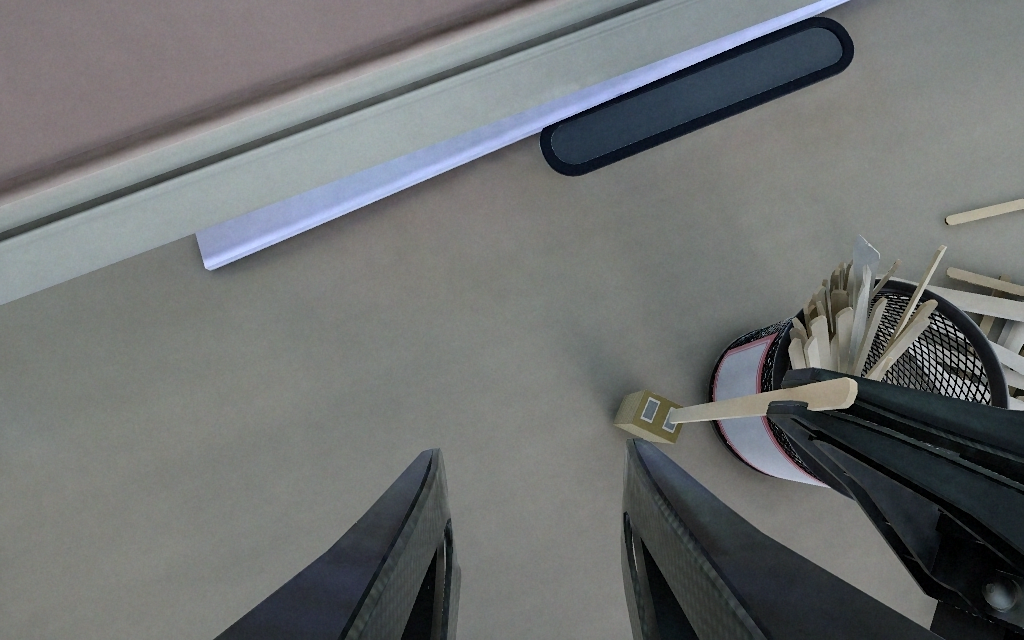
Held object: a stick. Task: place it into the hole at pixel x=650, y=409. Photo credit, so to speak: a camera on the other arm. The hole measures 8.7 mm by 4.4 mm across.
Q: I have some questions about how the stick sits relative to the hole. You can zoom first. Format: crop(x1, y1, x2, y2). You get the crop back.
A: crop(610, 380, 710, 480)
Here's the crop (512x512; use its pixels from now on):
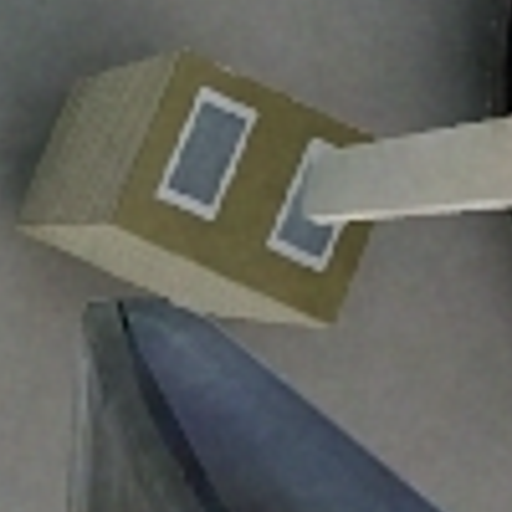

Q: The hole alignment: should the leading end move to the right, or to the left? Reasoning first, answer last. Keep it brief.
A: Leading end at [314, 188], hole at [207, 153]
Gap along the axis ≈ 17.2 mm
Pushed straight in, it lands at [264, 191]
Its miss has a component of 55.1 px to the right
Scale that way ≈ 11.11 px/mm
Offset = 55.1 / 11.11 = 5.0 mm
Answer: Left

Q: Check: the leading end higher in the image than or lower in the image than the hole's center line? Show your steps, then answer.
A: Leading end at [314, 188], hole at [207, 153]
Gap along the axis ≈ 17.2 mm
Pushed straight in, it lands at [264, 191]
Its miss has a component of 38.2 px toward the bottom of the picture
Scale that way ≈ 11.23 px/mm
Offset = 38.2 / 11.23 = 3.4 mm
Answer: Lower

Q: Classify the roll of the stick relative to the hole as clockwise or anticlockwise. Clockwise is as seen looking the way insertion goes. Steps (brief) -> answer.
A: Across its leading end, its midline runs from [307, 216] to [321, 160]
Matched to the hole, that would run from [303, 214] to [324, 162]
So it's rolled about 8° anticlockwise
Answer: Anticlockwise

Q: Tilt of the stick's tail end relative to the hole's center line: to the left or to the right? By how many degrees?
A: Left, 1°
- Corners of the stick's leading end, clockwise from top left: [312, 158], [329, 163], [315, 218], [299, 213]
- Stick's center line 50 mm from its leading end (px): [495, 163]
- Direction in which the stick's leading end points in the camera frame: [0.04, 0.20, 0.98]
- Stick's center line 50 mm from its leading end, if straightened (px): [509, 176]
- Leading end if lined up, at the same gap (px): [253, 147]
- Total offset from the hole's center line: 6.0 mm
